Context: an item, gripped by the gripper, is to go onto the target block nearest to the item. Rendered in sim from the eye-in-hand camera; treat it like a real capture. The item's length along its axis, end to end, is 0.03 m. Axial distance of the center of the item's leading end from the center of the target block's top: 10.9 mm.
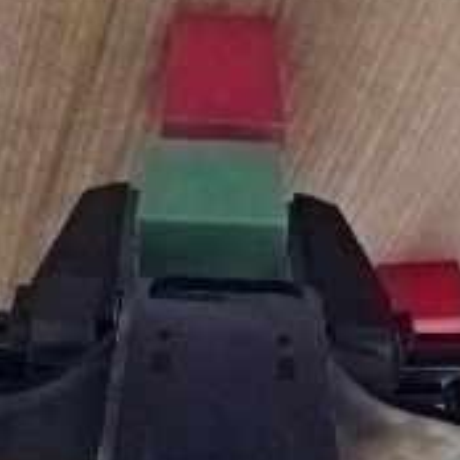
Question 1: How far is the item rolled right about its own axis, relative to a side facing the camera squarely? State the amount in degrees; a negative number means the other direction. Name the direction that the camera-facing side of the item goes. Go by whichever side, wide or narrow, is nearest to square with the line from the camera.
1
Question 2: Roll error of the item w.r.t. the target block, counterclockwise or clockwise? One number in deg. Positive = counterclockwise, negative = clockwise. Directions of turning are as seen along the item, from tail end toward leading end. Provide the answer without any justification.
1
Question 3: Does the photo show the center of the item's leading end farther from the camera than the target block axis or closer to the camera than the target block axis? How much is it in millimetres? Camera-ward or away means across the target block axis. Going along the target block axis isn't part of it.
2 mm closer
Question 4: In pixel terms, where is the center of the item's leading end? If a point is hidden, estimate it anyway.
(211, 193)
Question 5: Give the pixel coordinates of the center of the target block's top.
(220, 173)
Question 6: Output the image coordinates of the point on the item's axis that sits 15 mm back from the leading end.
(210, 233)
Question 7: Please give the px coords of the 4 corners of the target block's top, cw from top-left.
(159, 117), (287, 122), (277, 225), (157, 220)
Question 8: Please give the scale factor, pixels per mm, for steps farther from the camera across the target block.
3.5
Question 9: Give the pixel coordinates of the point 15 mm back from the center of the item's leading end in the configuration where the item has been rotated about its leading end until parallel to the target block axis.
(209, 233)
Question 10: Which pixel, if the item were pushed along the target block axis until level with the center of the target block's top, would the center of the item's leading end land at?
(212, 167)
